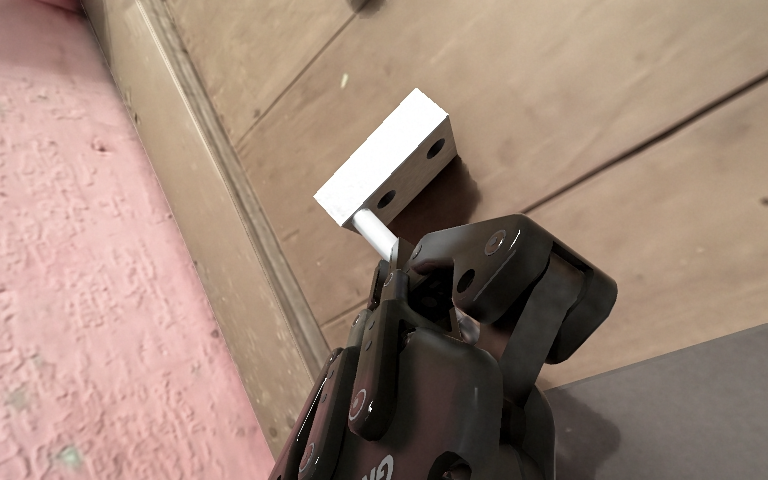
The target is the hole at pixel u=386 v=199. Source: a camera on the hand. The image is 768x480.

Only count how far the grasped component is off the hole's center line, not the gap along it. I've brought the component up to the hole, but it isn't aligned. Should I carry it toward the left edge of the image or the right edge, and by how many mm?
The right edge, 17 mm
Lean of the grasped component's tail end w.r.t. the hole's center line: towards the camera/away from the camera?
Towards
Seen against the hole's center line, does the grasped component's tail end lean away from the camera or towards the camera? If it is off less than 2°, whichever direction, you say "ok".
Towards
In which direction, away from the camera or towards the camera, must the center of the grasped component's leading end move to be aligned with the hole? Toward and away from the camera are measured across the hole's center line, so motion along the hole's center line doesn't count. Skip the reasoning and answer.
Away
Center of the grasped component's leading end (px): [360, 216]
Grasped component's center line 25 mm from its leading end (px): [390, 248]
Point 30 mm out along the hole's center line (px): [423, 236]
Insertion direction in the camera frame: [-0.66, -0.69, 0.29]
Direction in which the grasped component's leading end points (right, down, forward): [-0.64, -0.67, 0.38]
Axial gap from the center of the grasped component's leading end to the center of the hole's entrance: 1 mm
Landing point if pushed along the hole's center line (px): [359, 215]
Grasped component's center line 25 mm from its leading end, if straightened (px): [391, 249]
